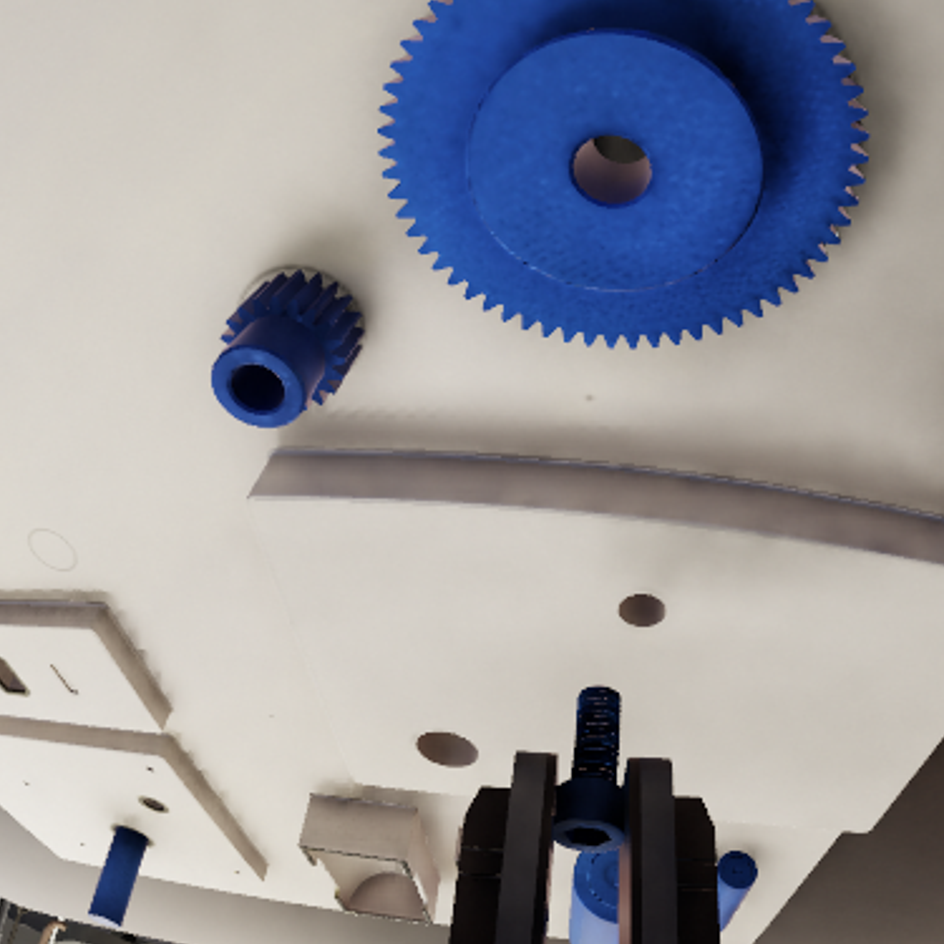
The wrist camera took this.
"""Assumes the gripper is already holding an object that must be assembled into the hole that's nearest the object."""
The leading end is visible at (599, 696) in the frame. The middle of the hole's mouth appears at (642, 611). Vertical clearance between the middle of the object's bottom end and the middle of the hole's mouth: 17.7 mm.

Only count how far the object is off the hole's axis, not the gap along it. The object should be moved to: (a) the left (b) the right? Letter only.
b

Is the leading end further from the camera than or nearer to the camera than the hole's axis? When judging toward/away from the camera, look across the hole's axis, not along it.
Further

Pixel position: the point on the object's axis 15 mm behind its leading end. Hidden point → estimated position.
(593, 767)

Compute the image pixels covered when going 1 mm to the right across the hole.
5.3

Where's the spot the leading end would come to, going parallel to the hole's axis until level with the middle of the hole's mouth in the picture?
(606, 623)

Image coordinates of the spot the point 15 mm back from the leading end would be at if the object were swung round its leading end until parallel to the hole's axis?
(592, 768)
